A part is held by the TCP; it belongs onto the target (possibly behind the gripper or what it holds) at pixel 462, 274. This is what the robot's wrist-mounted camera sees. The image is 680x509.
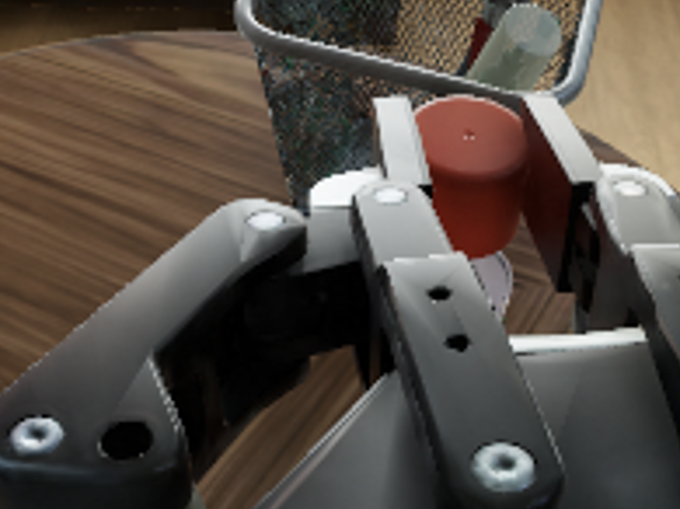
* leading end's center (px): (456, 213)
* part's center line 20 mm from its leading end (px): (467, 140)
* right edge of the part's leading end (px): (518, 225)
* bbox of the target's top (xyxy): [411, 234, 513, 318]
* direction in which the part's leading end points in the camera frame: [0.01, 0.73, 0.68]
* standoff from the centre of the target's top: 20.1 mm
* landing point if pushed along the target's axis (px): (444, 270)
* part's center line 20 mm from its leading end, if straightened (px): (470, 146)
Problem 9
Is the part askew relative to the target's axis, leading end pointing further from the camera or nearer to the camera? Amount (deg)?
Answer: nearer, 3.9°
